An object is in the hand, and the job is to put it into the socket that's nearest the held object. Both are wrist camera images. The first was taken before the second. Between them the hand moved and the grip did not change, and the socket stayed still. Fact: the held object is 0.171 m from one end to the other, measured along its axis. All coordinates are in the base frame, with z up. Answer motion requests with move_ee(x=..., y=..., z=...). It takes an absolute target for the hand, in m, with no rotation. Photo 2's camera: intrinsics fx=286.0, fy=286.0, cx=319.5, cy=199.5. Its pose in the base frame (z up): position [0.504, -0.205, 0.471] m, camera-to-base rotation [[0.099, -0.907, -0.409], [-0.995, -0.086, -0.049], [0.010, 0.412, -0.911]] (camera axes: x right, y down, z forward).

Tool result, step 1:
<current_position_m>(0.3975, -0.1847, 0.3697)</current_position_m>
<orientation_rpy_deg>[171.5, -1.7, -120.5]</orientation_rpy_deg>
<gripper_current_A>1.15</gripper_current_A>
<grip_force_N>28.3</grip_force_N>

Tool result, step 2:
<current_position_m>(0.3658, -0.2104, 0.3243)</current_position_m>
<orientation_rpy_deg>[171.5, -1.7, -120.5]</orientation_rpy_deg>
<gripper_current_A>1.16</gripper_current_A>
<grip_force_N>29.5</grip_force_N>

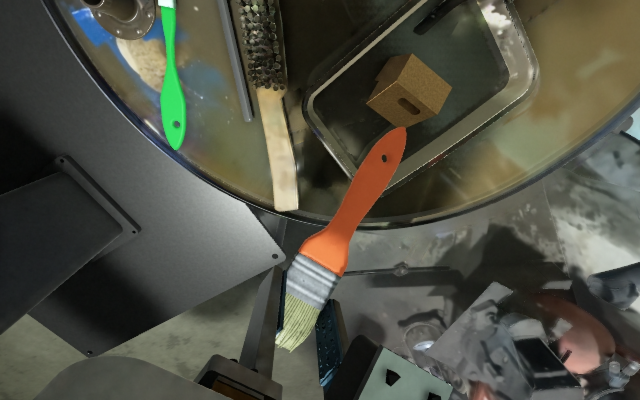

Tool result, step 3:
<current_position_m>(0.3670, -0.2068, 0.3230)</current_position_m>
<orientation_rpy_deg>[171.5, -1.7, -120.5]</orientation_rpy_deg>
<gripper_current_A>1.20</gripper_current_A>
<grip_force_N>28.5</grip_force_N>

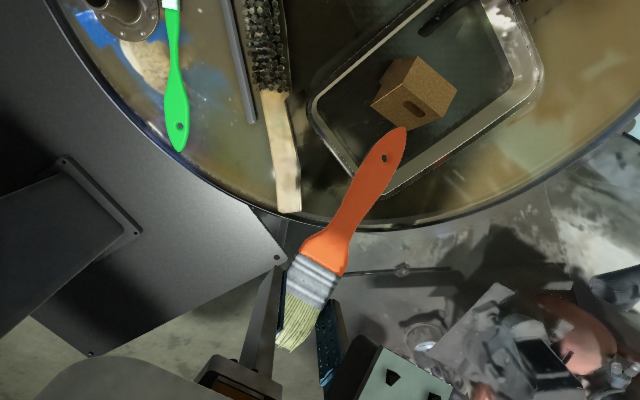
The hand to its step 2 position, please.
move_ee(x=0.3658, y=-0.2104, z=0.3243)
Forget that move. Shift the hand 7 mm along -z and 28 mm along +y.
move_ee(x=0.3670, y=-0.1788, z=0.3160)
